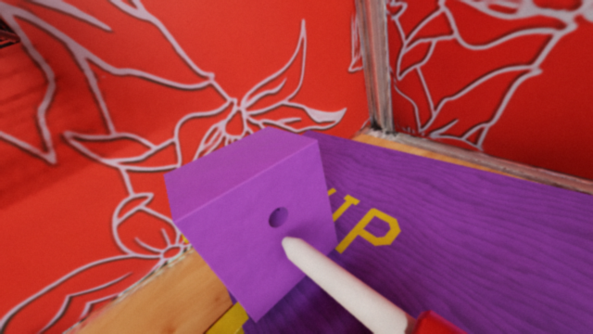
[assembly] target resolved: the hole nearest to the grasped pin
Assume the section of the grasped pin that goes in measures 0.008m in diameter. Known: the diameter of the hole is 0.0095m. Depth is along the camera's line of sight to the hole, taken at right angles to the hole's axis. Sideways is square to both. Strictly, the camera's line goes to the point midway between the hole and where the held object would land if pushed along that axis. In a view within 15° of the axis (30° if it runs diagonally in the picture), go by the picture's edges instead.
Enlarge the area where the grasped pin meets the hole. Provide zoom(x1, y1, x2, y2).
zoom(220, 194, 360, 334)
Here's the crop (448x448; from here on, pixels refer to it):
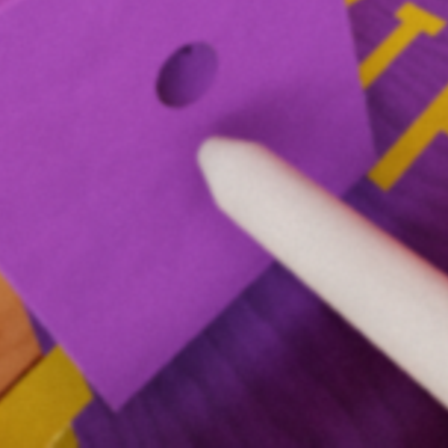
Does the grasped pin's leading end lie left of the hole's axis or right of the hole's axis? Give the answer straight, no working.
Left
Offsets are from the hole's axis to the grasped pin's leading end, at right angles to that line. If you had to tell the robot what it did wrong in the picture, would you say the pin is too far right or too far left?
I'd say it's too far left.
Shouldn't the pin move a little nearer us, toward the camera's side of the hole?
Yes
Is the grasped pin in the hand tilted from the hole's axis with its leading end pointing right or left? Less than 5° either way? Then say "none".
Left
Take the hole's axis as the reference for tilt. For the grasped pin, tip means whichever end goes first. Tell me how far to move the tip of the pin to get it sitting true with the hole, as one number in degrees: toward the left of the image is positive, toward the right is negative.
-7°
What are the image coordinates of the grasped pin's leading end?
[208, 150]
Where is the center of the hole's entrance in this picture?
[188, 75]
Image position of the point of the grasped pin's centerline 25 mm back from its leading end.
[386, 290]
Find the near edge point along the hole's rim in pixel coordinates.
[169, 55]
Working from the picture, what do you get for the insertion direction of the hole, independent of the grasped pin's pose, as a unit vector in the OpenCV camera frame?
[-0.59, -0.29, 0.75]
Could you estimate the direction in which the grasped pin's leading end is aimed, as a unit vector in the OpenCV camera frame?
[-0.68, -0.23, 0.70]
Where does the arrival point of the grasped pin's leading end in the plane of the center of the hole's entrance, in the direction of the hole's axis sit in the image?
[168, 107]
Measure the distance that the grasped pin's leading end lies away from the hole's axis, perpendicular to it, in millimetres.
4.7 mm
